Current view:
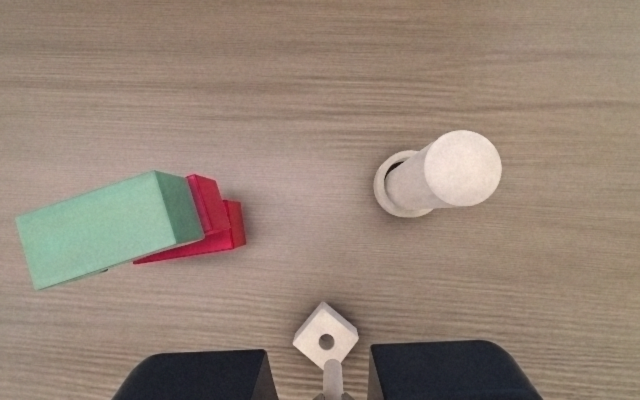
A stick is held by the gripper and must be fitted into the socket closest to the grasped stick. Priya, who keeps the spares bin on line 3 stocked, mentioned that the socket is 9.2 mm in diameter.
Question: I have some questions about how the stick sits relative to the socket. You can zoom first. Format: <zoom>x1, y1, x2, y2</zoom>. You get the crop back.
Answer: <zoom>270, 280, 390, 400</zoom>
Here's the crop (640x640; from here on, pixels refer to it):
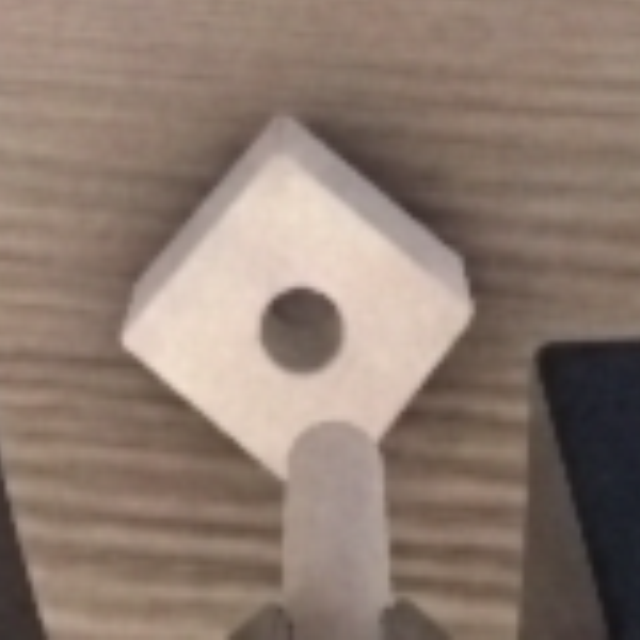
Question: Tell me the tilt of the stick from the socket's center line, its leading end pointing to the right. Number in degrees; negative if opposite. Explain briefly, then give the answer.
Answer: Leading end at (333, 462)
20 mm back along its center line: (337, 614)
If it were straight, that would be at (336, 578)
The difference has a component of 1.7 px to the right
At about 12.13 px/mm, that's 1.7 / 12.13 = 0.1 mm
Its back end leans asin(0.1 / 20) = 0° that way
Answer: 0
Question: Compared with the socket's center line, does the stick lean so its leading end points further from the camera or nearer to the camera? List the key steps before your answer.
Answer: Leading end at (333, 462)
20 mm back along its center line: (337, 614)
If it were straight, that would be at (336, 578)
The difference has a component of 38.1 px further from the camera
At about 12.44 px/mm, that's 38.1 / 12.44 = 3.1 mm
Its back end leans asin(3.1 / 20) = 9° that way, so its leading end points nearer to the camera
Answer: nearer
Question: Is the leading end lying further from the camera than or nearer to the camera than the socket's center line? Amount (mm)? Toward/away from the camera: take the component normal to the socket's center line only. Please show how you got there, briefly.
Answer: Leading end at (333, 462), socket at (302, 332)
Gap along the axis ≈ 32.9 mm
Pushed straight in, it lands at (331, 324)
Its miss has a component of 7.8 px nearer to the camera
Scale that way ≈ 8.98 px/mm
Offset = 7.8 / 8.98 = 0.9 mm
Answer: nearer, 0.9 mm
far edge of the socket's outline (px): (302, 375)
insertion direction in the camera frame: [0.03, 0.05, 1.00]
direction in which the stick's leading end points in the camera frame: [0.02, -0.11, 0.99]
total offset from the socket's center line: 3.4 mm
